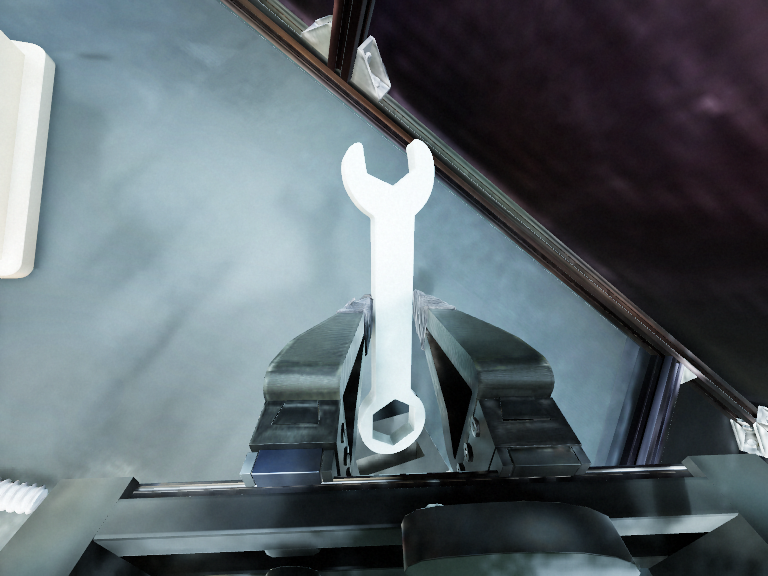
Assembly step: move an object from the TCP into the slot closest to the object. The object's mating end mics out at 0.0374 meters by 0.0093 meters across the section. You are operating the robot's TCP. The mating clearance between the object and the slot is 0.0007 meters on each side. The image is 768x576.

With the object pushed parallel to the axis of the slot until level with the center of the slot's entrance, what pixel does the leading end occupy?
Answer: [391, 458]

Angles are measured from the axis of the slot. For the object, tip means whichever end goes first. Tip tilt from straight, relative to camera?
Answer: 11° toward the camera.

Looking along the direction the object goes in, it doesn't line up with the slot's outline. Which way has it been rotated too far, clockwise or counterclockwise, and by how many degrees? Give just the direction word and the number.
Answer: clockwise 2

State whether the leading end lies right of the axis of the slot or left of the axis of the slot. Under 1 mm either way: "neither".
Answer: neither

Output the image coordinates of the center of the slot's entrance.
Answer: [390, 458]

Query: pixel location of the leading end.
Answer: [391, 447]

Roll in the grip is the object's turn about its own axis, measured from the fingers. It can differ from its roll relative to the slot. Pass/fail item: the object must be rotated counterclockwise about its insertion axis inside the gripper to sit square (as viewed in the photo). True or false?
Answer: False

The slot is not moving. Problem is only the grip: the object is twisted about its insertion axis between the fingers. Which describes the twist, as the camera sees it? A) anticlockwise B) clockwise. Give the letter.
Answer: A

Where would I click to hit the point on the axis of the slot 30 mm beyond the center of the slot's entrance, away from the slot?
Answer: [391, 418]

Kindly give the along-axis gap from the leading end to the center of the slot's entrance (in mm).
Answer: 8 mm

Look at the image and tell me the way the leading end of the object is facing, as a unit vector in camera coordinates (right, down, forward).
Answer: [0.00, 0.99, 0.17]

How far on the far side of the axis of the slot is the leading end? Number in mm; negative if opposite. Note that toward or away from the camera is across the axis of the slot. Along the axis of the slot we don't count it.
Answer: 0

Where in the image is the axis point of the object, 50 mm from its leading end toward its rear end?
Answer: [391, 365]

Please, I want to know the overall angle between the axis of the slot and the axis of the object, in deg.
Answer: 11°
